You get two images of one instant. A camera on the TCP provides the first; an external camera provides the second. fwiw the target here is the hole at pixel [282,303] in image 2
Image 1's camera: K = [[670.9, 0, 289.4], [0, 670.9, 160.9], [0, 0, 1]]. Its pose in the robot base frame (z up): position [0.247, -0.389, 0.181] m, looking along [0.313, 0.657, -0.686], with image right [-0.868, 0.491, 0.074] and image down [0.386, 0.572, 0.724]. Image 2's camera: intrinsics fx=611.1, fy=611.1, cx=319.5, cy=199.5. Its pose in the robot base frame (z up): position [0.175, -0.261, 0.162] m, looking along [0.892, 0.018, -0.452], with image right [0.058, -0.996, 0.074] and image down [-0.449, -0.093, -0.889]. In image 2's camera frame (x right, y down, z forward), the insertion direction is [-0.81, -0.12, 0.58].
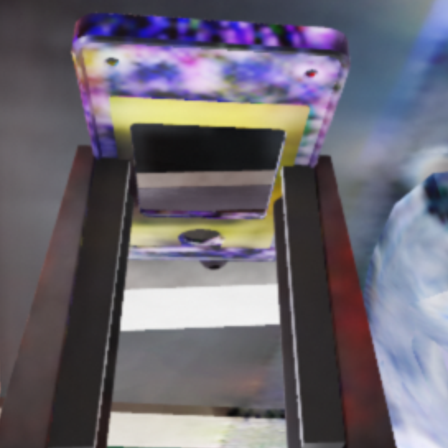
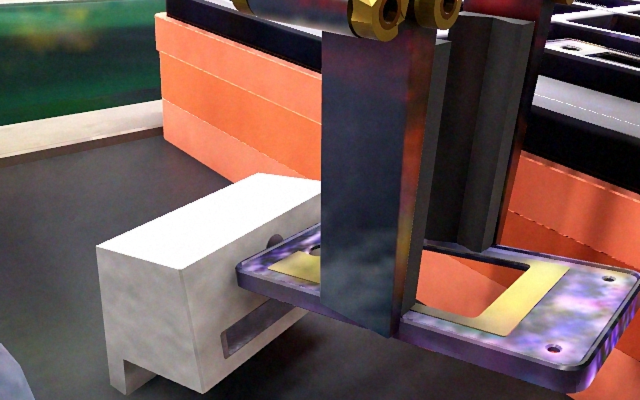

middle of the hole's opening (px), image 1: (213, 198)
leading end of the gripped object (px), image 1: (200, 251)
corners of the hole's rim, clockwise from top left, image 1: (131, 188), (294, 185), (295, 208), (129, 212)
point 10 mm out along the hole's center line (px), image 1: (212, 183)
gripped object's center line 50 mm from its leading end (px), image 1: (205, 174)
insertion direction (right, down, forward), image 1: [-0.06, 0.52, 0.85]
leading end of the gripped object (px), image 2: (287, 246)
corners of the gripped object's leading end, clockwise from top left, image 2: (231, 265), (332, 214), (333, 231), (234, 284)
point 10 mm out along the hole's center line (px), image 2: (305, 310)
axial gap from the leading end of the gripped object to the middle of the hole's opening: 1.7 mm
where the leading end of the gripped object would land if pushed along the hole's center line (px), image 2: (283, 245)
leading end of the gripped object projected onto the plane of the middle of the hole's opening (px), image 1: (200, 254)
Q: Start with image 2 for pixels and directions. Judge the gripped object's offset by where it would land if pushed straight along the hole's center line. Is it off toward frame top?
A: Yes
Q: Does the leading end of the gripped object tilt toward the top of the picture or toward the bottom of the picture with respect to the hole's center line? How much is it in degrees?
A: up, 1°
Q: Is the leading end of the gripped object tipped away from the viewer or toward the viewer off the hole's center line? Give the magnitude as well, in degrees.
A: away, 4°
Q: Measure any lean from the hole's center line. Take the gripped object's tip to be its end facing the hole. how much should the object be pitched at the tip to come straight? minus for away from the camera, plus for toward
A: +4°
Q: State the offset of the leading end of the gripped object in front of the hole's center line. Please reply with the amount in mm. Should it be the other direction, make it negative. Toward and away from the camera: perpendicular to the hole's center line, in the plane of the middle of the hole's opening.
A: 7.7
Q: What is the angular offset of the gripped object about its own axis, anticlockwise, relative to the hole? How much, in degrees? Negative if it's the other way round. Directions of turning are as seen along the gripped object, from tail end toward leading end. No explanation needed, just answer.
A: -1
